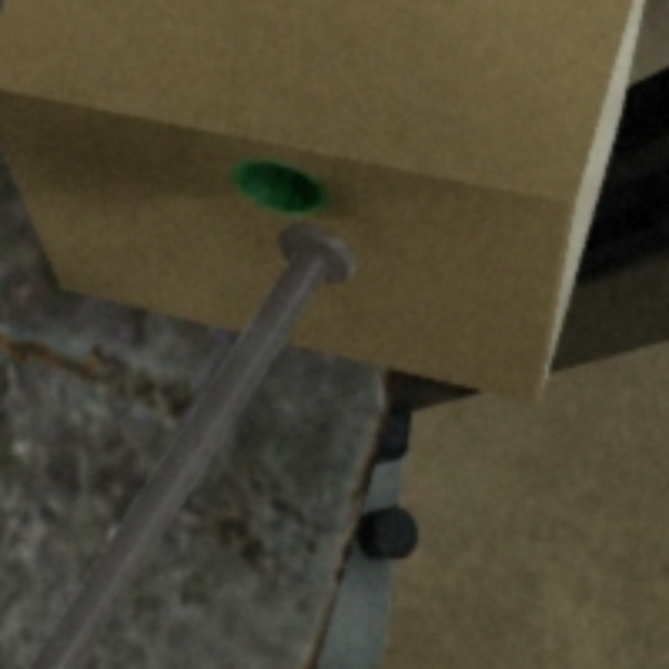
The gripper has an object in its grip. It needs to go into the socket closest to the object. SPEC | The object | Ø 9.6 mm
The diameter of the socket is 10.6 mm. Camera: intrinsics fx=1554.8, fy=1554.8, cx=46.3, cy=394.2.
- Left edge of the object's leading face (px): (288, 222)
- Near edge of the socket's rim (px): (286, 166)
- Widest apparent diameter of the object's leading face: 79 px
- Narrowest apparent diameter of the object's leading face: 38 px
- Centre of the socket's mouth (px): (279, 187)
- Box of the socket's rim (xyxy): [239, 163, 320, 210]
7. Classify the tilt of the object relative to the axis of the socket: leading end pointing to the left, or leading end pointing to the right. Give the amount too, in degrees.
Right, 12 deg
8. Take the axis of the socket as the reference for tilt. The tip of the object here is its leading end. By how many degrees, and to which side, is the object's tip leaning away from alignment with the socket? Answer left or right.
12 degrees, right
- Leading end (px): (323, 242)
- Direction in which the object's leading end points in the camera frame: [0.53, -0.79, 0.31]
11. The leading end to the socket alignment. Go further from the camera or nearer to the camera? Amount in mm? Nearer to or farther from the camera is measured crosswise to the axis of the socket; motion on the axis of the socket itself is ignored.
Further, 3.4 mm
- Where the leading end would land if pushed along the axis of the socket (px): (340, 193)
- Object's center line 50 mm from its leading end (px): (103, 588)
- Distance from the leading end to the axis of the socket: 7.9 mm
